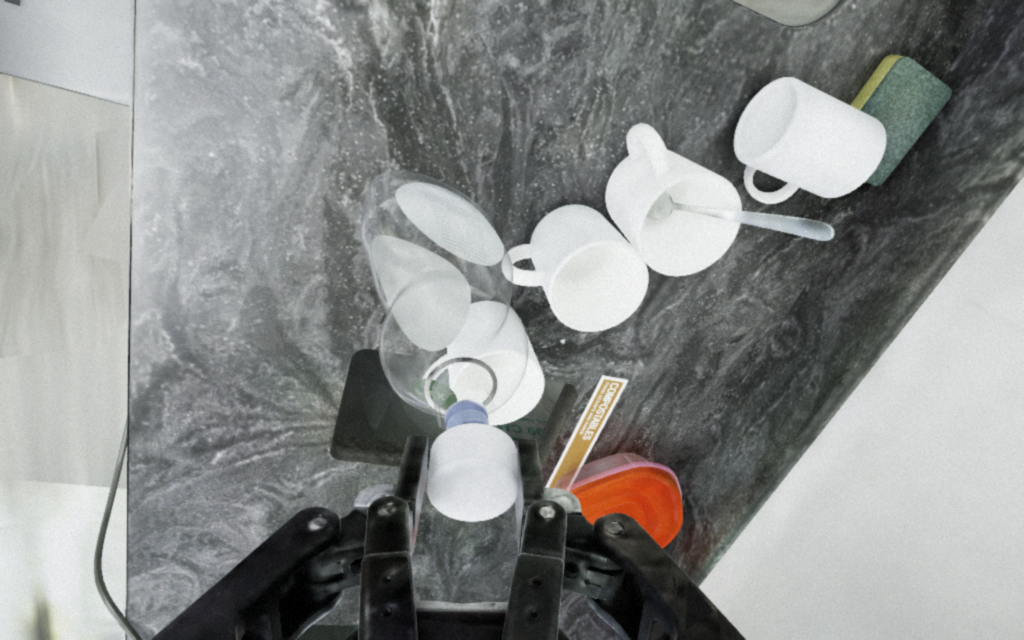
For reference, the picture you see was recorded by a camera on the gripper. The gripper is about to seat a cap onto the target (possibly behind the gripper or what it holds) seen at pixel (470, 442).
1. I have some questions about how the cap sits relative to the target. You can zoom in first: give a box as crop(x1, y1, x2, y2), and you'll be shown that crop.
crop(420, 390, 540, 510)
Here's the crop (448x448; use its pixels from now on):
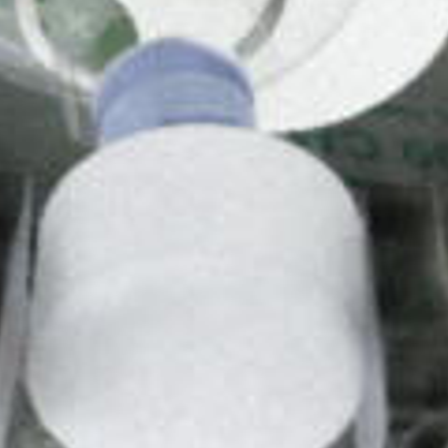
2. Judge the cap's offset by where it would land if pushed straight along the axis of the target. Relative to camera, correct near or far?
Far
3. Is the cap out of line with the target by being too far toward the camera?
Yes
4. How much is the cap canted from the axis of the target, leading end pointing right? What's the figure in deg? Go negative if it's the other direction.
7.5
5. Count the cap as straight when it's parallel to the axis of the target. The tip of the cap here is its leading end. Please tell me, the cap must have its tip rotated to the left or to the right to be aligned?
To the left.
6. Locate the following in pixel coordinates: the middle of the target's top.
(188,195)
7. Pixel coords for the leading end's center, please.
(201,243)
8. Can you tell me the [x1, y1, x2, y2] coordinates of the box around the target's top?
[88, 119, 287, 267]
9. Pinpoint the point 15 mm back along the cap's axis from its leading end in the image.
(198,363)
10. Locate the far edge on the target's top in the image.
(199,266)
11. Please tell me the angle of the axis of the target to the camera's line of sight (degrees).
44.6 degrees
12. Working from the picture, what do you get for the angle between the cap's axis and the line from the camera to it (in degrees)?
46.1 degrees
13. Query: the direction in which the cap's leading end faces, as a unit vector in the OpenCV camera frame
[-0.04, -0.53, 0.85]
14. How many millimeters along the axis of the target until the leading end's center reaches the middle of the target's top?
9 mm
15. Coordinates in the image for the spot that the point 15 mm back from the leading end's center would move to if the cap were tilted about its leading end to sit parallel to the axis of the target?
(219,361)
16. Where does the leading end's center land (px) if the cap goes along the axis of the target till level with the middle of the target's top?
(191,178)
